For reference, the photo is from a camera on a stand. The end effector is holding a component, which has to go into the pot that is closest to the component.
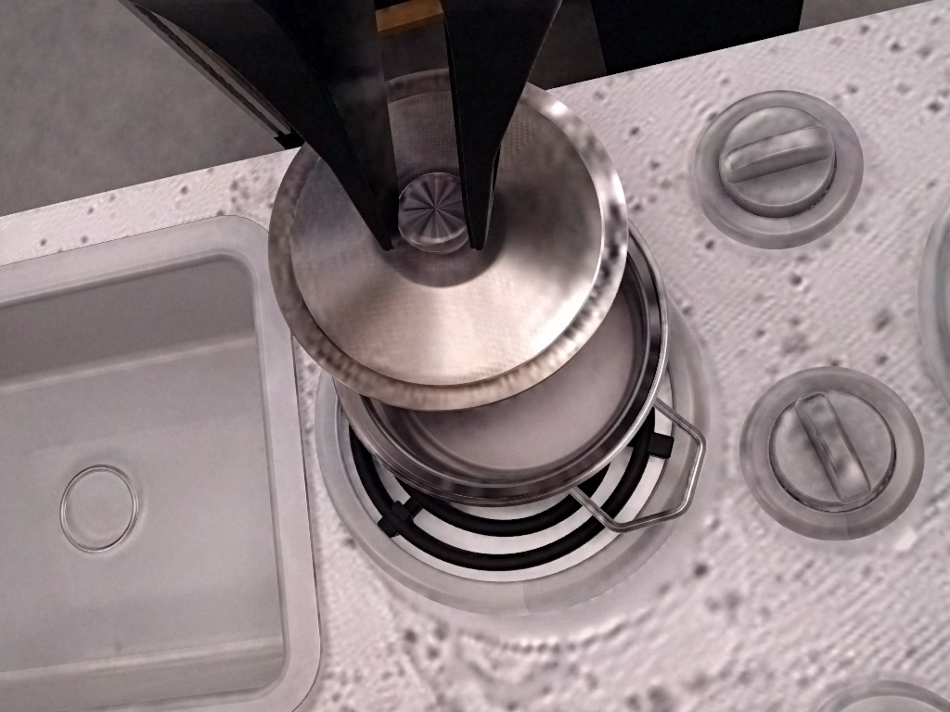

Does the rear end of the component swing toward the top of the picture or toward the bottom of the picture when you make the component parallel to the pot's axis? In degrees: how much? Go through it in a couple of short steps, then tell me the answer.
Leading end at [444, 233]
10 mm back along its center line: [439, 218]
If it were straight, that would be at [434, 221]
The difference has a component of 2.4 px toward the top of the picture
At about 3.83 px/mm, that's 2.4 / 3.83 = 0.6 mm
Its rear end leans asin(0.6 / 10) = 3° that way, so its leading end points toward the bottom of the picture
So: 3° down
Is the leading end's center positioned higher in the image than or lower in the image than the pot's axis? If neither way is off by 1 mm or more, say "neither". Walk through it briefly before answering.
Leading end at [444, 233], pot at [491, 330]
Gap along the axis ≈ 34.9 mm
Pushed straight in, it lands at [475, 267]
Its miss has a component of 64.0 px toward the top of the picture
Scale that way ≈ 3.32 px/mm
Offset = 64.0 / 3.32 = 19.3 mm
So: Higher
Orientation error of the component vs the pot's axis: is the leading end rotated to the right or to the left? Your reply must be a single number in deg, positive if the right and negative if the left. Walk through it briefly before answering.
Leading end at [444, 233]
10 mm back along its center line: [439, 218]
If it were straight, that would be at [434, 221]
The difference has a component of 4.9 px to the right
At about 3.85 px/mm, that's 4.9 / 3.85 = 1.3 mm
Its rear end leans asin(1.3 / 10) = 7° that way, so its leading end points to the left
So: -7
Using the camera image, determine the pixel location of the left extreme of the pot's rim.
[334, 337]
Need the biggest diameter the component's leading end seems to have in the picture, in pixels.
363
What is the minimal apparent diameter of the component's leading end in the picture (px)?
337
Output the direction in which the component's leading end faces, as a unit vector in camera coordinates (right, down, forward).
[0.11, 0.23, 0.97]
